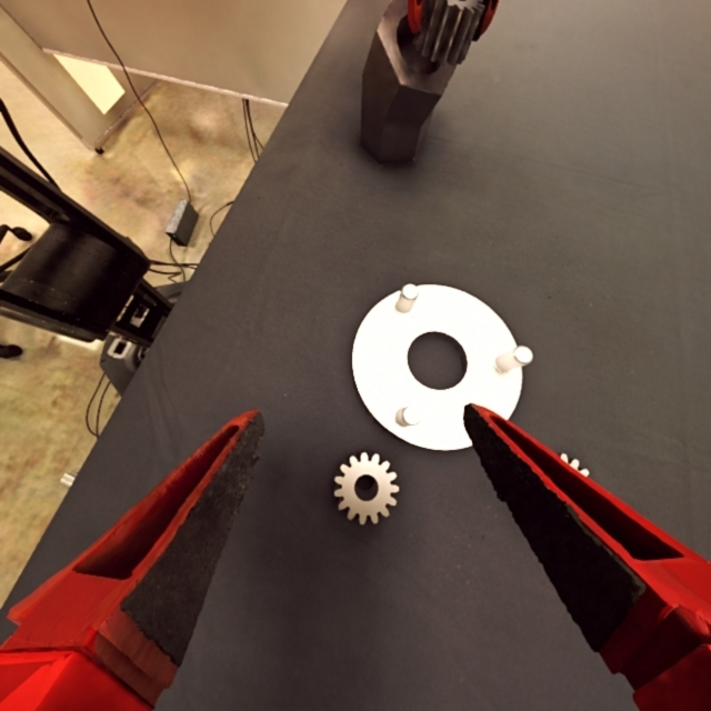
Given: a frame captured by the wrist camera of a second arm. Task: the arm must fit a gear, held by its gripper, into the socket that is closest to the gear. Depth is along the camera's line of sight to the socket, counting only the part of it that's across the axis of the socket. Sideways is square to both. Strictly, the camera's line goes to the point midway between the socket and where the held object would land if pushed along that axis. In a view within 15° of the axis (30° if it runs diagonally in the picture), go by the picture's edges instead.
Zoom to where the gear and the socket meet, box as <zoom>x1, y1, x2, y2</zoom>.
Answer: <zoom>350, 0, 520, 170</zoom>
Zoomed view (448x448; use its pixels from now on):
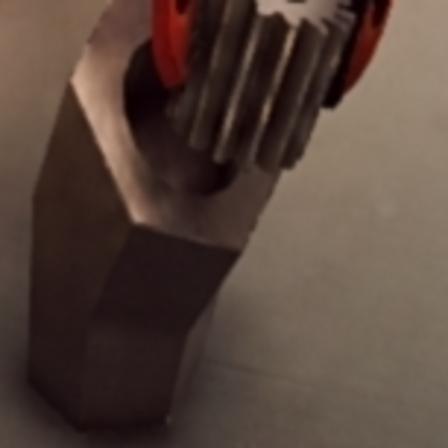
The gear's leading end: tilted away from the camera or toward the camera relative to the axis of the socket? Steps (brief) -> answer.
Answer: If it were straight, the gear would be seen about 54° from end-on
It's seen about 74° from end-on
Its rear end leans 74 - 54 = 20° away from the camera, so its leading end points toward the camera
So: toward
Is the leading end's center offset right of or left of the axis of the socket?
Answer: right
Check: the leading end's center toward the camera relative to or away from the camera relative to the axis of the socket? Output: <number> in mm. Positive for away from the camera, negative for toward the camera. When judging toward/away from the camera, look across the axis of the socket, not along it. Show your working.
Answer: Leading end at (234, 133), socket at (187, 116)
Gap along the axis ≈ 11.8 mm
Pushed straight in, it lands at (211, 175)
Its miss has a component of 25.1 px toward the camera
Scale that way ≈ 2.98 px/mm
Offset = 25.1 / 2.98 = 8.4 mm
So: -8.4
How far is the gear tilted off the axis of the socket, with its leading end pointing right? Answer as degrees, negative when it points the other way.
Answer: 16
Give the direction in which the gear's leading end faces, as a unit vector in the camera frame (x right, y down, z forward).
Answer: [-0.15, 0.33, 0.93]
